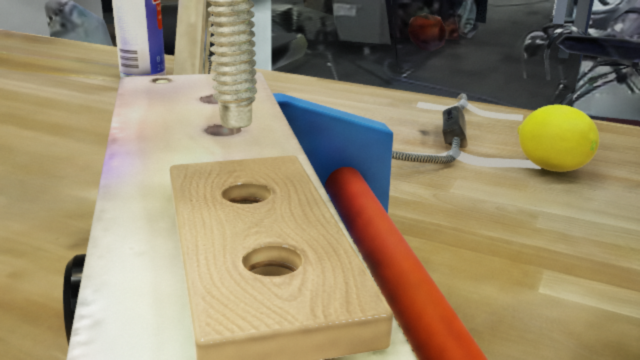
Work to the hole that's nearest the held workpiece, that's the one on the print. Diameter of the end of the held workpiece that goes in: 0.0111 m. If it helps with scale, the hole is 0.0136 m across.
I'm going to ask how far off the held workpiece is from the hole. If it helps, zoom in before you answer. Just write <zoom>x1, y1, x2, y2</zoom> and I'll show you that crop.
<zoom>20, 0, 350, 330</zoom>
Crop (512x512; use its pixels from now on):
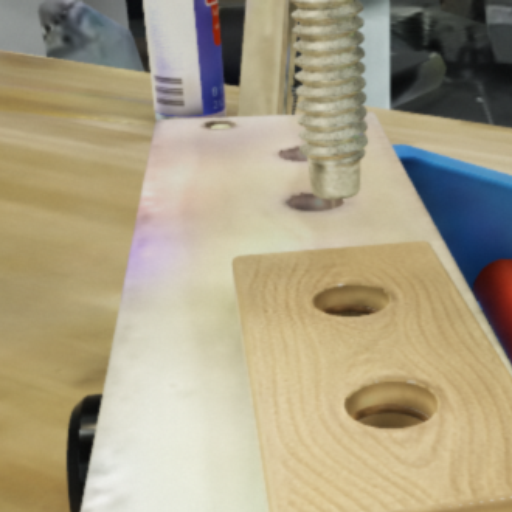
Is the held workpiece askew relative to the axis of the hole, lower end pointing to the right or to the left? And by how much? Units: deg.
right, 1 deg
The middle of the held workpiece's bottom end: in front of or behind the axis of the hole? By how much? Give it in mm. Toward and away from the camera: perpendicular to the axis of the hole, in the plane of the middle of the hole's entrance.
in front, 1 mm
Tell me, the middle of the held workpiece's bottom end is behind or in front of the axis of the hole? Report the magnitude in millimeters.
in front, 1 mm
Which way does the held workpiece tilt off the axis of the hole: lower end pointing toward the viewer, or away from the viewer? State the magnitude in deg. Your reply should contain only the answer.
away, 1 deg
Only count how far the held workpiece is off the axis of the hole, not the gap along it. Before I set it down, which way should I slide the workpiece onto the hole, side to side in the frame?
Right
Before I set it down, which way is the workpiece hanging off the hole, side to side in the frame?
Left
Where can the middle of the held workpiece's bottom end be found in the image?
(335, 192)
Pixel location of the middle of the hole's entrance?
(351, 299)
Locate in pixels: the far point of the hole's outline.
(351, 283)
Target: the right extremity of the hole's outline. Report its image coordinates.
(390, 298)
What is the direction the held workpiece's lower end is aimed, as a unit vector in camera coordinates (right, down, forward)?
[-0.01, 0.90, 0.43]
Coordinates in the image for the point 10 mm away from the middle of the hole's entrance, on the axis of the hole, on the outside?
(350, 247)
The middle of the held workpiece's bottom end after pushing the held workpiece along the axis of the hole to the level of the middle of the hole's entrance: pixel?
(339, 300)
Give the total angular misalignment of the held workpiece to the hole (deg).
1 deg
